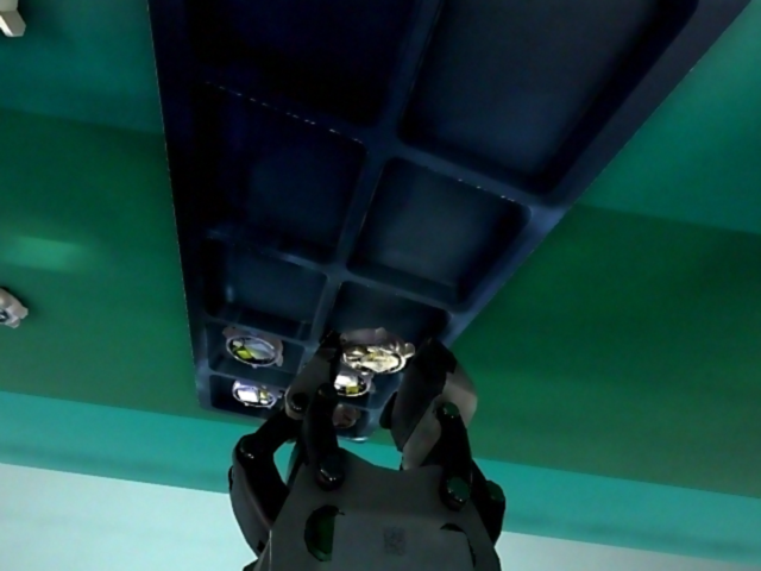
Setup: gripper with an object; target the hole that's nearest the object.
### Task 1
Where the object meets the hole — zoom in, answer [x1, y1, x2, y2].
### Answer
[260, 200, 480, 420]
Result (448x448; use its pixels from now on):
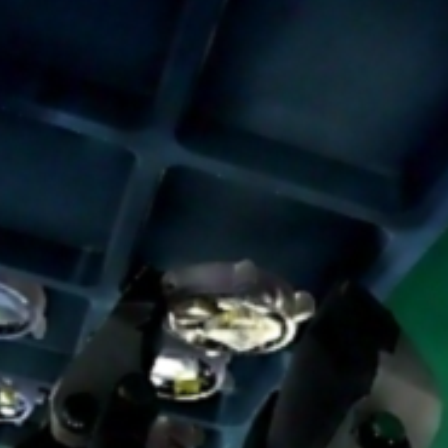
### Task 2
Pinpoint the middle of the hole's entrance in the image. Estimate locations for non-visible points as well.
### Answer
(244, 266)
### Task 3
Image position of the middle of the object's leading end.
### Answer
(231, 293)
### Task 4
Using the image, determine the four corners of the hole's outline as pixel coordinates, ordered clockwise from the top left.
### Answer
(164, 159), (396, 231), (304, 346), (115, 295)
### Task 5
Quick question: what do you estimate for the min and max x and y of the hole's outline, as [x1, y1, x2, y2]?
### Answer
[115, 159, 396, 346]
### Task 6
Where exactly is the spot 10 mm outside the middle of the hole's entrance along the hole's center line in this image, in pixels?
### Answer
(241, 295)
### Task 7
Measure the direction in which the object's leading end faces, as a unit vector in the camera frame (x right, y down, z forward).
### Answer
[0.09, -0.77, 0.63]
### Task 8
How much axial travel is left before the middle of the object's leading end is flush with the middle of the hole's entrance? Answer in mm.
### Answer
9.7 mm
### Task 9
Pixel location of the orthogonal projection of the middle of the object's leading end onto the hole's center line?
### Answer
(241, 294)
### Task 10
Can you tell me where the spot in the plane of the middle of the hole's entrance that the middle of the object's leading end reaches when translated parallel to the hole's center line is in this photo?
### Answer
(235, 266)
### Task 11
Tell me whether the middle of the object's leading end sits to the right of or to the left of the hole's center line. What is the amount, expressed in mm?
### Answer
2.7 mm left
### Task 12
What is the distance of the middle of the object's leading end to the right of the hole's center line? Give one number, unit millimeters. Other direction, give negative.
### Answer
-2.7
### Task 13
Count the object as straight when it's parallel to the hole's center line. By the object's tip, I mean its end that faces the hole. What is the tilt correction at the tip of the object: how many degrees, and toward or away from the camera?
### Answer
7° away from the camera
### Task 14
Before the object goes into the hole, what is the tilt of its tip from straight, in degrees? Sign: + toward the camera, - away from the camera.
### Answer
+7°
